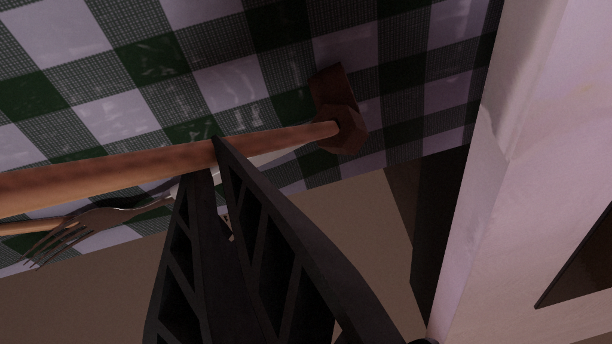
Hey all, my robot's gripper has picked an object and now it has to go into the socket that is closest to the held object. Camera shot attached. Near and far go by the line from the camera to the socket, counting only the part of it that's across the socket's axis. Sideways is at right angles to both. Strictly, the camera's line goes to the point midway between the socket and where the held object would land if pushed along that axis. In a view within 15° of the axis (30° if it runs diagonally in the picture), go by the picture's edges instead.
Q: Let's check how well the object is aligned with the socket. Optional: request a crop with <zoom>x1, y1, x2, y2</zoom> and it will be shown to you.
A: <zoom>290, 90, 390, 190</zoom>
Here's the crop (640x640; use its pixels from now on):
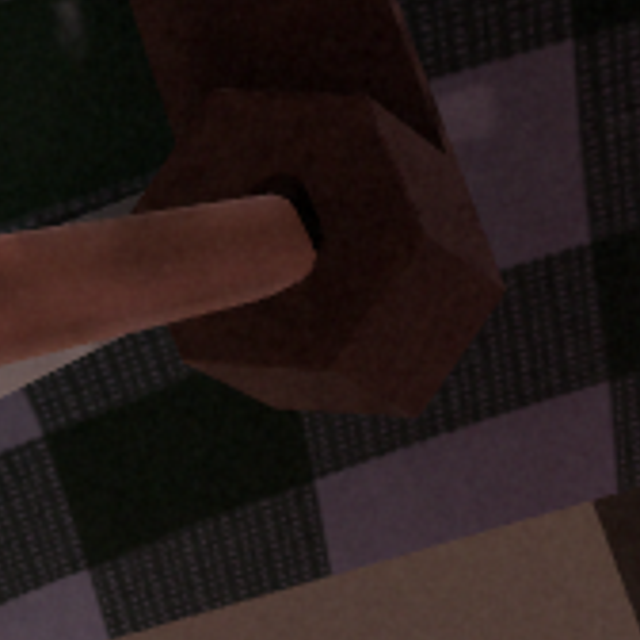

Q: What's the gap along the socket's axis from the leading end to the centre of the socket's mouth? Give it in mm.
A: 11.2 mm

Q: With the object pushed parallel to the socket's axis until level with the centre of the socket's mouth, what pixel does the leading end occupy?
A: [322, 279]

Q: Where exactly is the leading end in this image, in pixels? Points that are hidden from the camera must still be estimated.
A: [268, 246]

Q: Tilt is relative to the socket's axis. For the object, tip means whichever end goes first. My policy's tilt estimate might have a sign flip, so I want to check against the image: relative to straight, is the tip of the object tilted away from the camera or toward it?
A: The tip is tilted away from the camera.

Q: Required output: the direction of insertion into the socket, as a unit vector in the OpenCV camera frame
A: [0.37, 0.13, 0.92]

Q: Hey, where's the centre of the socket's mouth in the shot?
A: [271, 227]

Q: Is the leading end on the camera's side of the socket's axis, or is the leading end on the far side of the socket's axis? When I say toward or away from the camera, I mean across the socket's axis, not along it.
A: camera's side

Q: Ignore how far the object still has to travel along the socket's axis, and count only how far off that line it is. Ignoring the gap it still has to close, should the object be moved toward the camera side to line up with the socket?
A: No

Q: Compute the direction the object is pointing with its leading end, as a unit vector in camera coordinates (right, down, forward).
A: [0.28, -0.12, 0.95]

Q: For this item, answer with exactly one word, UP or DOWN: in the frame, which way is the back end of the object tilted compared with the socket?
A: DOWN

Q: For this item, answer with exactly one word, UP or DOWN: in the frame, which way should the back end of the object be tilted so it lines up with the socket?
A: UP
